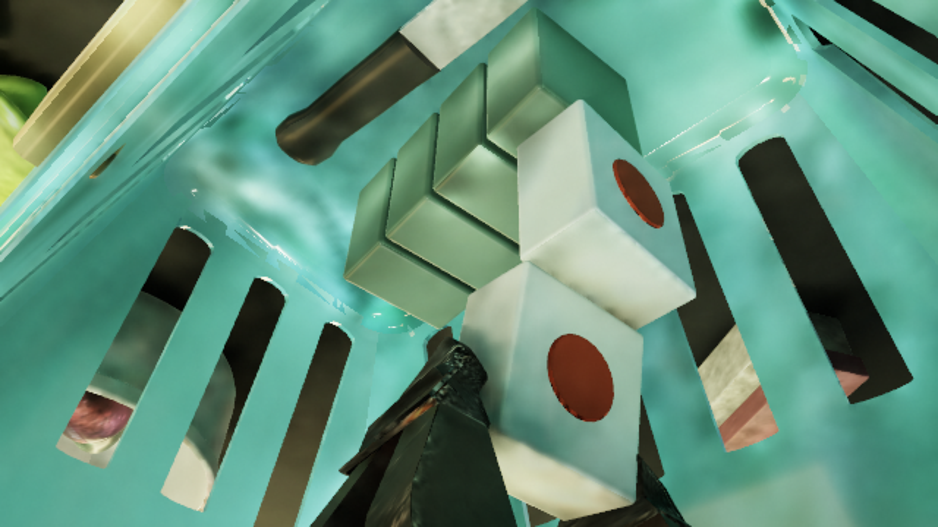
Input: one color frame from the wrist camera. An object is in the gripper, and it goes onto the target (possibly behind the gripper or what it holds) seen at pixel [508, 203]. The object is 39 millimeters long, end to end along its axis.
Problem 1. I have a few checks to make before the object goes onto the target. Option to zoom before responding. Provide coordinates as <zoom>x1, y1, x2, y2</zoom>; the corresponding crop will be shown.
<zoom>350, 47, 830, 527</zoom>
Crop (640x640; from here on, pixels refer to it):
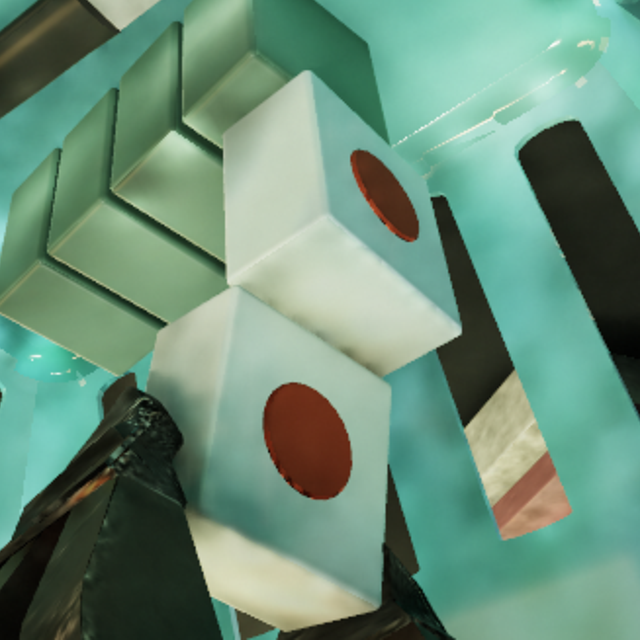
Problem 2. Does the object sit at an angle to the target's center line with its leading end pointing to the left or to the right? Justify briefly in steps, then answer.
Leading end at (275, 356)
30 mm back along its center line: (253, 521)
If it were straight, that would be at (286, 511)
The difference has a component of 33.8 px to the left
At about 6.87 px/mm, that's 33.8 / 6.87 = 4.9 mm
Its back end leans asin(4.9 / 30) = 9° that way, so its leading end points to the right
Answer: Right
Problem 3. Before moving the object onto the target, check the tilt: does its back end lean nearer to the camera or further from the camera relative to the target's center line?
Further
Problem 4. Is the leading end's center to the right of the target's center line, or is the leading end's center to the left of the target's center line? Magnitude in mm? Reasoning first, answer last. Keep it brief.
Leading end at (275, 356), target at (211, 208)
Gap along the axis ≈ 38.6 mm
Pushed straight on, it lands at (264, 205)
Its miss has a component of 52.8 px to the right
Scale that way ≈ 5.22 px/mm
Offset = 52.8 / 5.22 = 10.1 mm
Answer: Right, 10.1 mm
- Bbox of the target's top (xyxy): [106, 127, 314, 279]
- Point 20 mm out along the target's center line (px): (212, 281)
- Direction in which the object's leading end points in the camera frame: [0.18, -0.78, 0.60]
